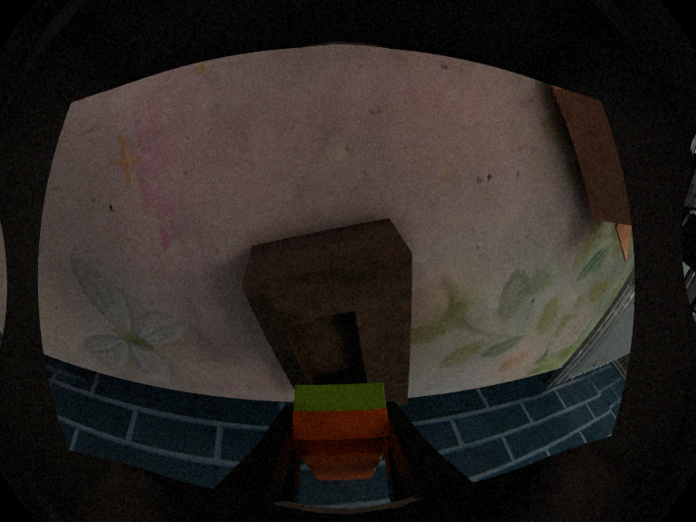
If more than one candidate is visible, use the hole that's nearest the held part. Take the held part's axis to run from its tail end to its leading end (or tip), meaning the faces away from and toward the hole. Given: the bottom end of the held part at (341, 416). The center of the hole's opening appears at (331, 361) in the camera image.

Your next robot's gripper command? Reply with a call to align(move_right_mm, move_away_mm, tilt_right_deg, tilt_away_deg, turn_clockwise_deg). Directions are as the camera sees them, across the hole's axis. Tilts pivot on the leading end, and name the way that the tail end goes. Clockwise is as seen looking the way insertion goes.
align(-0.5, -1.6, 7, -4, -7)
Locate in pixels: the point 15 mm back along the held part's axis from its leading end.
(342, 448)
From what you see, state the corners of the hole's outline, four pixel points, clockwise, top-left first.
(281, 324), (355, 310), (368, 386), (315, 396)
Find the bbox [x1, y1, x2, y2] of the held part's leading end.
[294, 381, 383, 437]
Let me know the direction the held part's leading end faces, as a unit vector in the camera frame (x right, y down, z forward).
[-0.04, -0.60, 0.80]
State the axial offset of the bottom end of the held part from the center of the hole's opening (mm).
29.7
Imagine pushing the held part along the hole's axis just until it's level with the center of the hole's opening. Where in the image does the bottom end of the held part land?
(332, 363)
